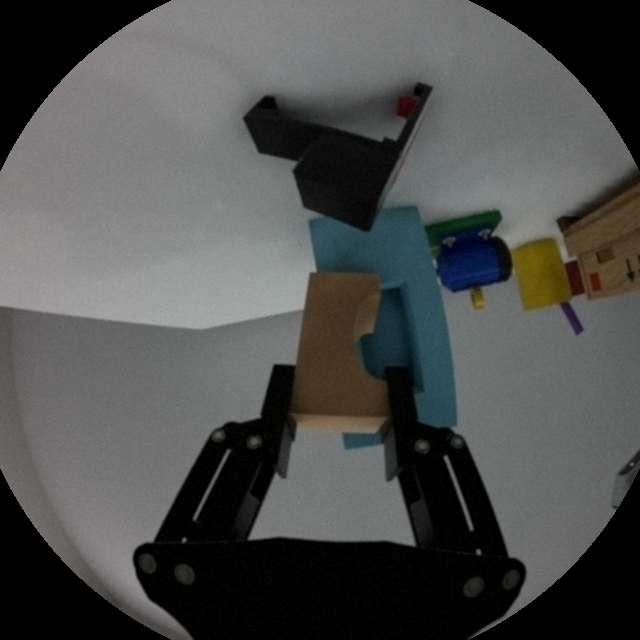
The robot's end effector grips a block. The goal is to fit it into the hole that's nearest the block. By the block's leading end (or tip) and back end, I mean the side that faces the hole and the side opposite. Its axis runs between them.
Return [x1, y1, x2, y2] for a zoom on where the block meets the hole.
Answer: [200, 230, 480, 510]
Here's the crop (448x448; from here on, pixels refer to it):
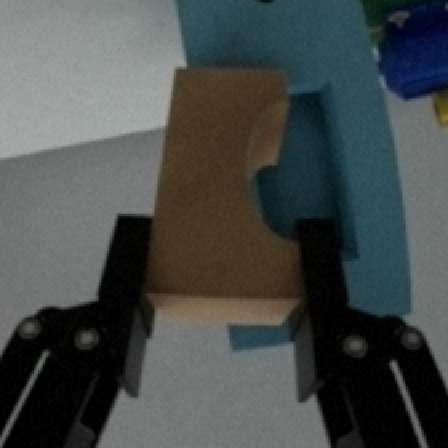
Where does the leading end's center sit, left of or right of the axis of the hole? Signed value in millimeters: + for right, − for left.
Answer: -24.8
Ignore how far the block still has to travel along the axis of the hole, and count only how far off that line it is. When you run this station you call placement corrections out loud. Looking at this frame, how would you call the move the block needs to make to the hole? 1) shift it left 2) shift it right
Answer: 2
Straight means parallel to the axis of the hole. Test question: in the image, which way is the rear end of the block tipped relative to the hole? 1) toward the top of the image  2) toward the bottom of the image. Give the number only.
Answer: 1
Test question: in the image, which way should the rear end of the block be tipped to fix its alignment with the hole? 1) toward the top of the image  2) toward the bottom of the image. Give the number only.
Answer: 2
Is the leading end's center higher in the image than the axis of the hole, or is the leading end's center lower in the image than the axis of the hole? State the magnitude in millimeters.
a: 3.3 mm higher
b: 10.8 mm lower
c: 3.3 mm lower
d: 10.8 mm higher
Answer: b
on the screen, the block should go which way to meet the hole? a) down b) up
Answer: b
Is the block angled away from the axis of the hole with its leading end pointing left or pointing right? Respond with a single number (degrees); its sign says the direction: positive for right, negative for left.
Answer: -2
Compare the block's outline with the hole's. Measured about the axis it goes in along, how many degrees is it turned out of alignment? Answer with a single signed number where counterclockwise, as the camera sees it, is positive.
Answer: -11 degrees
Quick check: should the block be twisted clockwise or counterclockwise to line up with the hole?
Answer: counterclockwise
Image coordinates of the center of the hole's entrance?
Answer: (303, 177)
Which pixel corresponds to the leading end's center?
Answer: (225, 218)
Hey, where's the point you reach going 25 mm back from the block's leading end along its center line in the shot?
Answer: (227, 169)
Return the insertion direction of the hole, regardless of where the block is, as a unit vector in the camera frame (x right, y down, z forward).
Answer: [0.10, 0.08, 0.99]
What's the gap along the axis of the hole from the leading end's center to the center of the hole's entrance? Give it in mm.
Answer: Hard to tell when looking along the axis: probably 4 to 18 mm. A look from the side would settle it.
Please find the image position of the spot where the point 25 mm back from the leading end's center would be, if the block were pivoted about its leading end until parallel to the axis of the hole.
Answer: (224, 230)
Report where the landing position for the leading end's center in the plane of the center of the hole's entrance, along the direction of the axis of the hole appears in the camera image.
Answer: (226, 212)
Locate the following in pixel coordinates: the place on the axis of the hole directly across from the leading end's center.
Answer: (314, 178)
